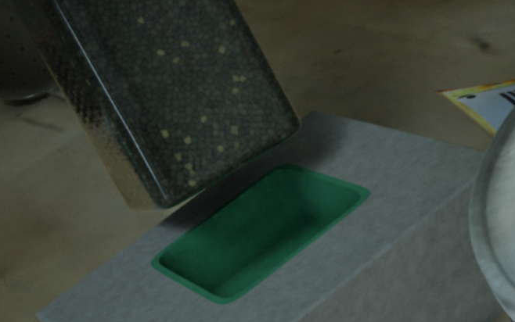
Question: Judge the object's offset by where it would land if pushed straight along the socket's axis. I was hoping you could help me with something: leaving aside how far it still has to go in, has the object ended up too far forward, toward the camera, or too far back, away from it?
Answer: back
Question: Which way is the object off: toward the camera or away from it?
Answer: Away from the camera, 23.7 mm.
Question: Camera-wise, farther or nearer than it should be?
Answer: Farther
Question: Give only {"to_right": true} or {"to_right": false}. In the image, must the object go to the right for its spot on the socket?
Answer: {"to_right": true}
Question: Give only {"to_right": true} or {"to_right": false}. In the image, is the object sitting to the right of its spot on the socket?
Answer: {"to_right": false}
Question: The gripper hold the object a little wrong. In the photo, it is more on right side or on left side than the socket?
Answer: Left side
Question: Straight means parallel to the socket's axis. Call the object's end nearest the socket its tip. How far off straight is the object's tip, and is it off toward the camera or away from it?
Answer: 16.0°, toward the camera
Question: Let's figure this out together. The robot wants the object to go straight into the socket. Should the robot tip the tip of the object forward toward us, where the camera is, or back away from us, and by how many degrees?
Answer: Back away from us, 16.0 degrees.
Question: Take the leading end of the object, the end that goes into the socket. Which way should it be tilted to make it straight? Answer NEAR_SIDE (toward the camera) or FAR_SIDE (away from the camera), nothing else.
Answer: FAR_SIDE
